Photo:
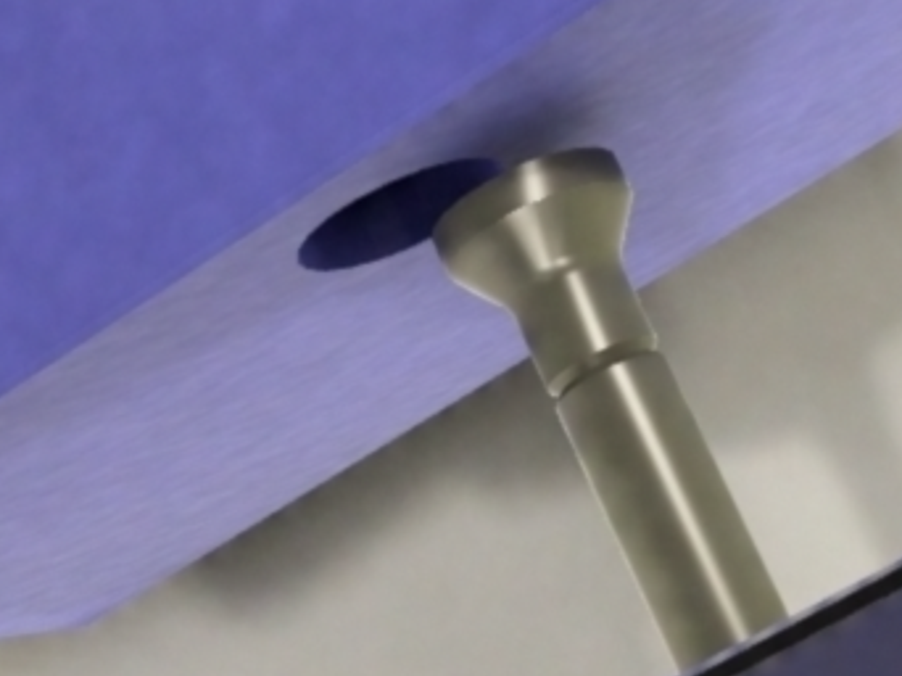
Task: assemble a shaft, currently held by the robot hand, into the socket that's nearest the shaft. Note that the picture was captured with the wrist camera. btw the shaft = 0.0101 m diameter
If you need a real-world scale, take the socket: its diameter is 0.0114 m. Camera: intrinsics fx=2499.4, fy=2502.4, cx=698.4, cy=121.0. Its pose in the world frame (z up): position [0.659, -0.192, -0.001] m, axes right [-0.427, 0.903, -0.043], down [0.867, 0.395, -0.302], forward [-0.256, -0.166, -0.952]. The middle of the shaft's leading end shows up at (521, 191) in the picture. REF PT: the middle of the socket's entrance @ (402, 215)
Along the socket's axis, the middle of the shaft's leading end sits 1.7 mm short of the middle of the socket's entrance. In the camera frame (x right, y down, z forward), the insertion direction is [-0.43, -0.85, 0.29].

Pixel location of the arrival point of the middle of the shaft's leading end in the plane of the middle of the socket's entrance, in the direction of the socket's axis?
(506, 161)

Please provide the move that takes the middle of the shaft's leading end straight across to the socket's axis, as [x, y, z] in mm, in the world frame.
[4.6, -3.8, -0.8]

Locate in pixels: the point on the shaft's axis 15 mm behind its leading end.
(645, 456)

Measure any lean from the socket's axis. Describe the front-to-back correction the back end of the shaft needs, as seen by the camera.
Leaning away from the camera

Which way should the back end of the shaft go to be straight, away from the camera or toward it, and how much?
Away from the camera, 2 degrees.

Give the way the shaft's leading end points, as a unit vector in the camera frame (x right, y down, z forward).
[-0.43, -0.85, 0.32]

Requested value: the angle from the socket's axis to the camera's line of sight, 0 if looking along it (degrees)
72

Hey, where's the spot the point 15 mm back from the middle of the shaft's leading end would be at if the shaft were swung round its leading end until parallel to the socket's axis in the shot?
(647, 456)

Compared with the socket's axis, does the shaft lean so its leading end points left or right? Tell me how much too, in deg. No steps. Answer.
0°

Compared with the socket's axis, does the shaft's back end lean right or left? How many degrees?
0°

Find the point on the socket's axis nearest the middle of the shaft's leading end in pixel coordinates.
(415, 245)

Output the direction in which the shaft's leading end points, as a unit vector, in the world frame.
[-0.64, -0.77, -0.03]

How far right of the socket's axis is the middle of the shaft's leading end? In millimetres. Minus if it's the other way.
5.9

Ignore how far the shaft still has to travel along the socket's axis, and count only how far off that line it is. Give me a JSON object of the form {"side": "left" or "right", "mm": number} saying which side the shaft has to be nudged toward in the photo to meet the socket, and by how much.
{"side": "left", "mm": 5.9}
